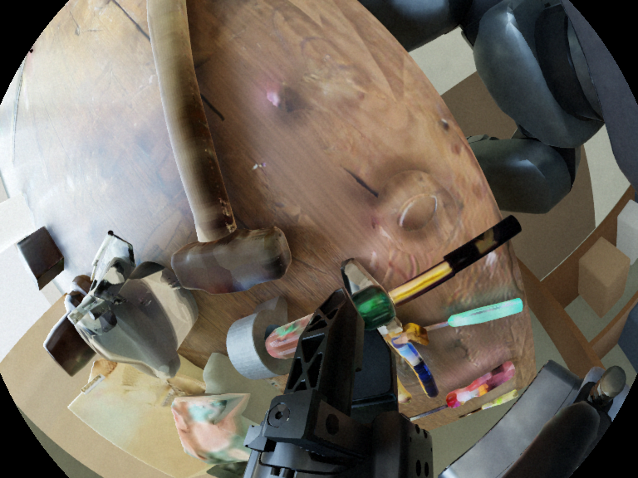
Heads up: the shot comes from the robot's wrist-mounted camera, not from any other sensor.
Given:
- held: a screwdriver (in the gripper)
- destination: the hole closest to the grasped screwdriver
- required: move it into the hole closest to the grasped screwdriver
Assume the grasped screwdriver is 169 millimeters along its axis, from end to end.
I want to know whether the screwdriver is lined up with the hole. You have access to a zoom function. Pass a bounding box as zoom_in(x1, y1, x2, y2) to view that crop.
zoom_in(210, 300, 320, 410)
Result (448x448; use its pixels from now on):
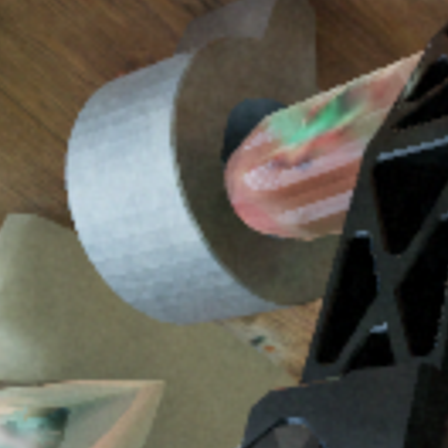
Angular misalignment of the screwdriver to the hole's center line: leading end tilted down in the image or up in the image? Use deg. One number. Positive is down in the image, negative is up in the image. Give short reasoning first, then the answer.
Leading end at (254,191)
20 mm back along its center line: (351,156)
If it were straight, that would be at (351,163)
The difference has a component of 6.6 px up in the image
At about 6.34 px/mm, that's 6.6 / 6.34 = 1.0 mm
Its back end leans asin(1.0 / 20) = 3° that way, so its leading end points down in the image
Answer: 3
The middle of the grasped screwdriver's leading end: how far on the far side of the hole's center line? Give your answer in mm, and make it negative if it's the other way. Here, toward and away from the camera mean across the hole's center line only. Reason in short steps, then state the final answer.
Leading end at (254,191), hole at (275,167)
Gap along the axis ≈ 4.2 mm
Pushed straight in, it lands at (236,196)
Its miss has a component of 46.4 px toward the camera
Scale that way ≈ 3.61 px/mm
Offset = 46.4 / 3.61 = 12.9 mm
Answer: -12.9
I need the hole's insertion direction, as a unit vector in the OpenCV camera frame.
[-0.84, 0.44, 0.32]
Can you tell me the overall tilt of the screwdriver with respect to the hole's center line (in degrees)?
4
